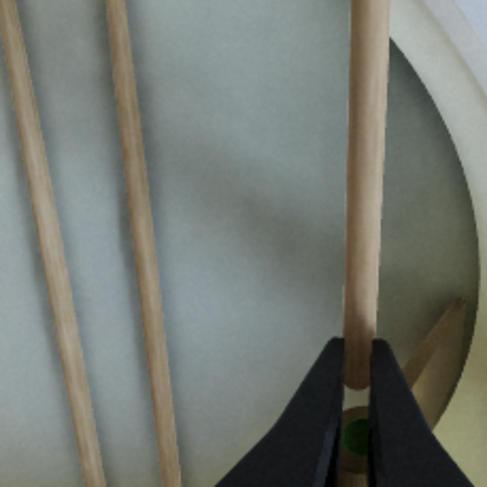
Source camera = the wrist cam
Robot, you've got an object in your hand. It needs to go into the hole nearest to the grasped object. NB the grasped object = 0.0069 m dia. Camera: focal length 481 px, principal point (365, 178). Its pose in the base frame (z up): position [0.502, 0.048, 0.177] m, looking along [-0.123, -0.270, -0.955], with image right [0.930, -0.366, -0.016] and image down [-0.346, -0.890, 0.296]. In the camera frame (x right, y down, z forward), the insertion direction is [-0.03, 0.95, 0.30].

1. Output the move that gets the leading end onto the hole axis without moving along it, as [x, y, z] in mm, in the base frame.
[2.2, -0.9, -0.1]
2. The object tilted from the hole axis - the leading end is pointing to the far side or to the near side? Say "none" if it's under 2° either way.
none
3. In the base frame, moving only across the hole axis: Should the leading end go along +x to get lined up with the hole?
Yes
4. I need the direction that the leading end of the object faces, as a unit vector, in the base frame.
[-0.40, -0.92, 0.00]
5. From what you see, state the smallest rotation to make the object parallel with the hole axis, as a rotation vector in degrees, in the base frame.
[0, 0, 0]
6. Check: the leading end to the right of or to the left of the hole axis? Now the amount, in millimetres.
Left, 2.4 mm
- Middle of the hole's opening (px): (366, 436)
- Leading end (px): (357, 381)
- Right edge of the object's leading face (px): (373, 381)
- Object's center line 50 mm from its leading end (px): (365, 159)
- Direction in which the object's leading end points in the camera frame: [-0.03, 0.95, 0.30]
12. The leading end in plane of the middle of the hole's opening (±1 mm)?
No
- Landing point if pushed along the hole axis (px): (355, 436)
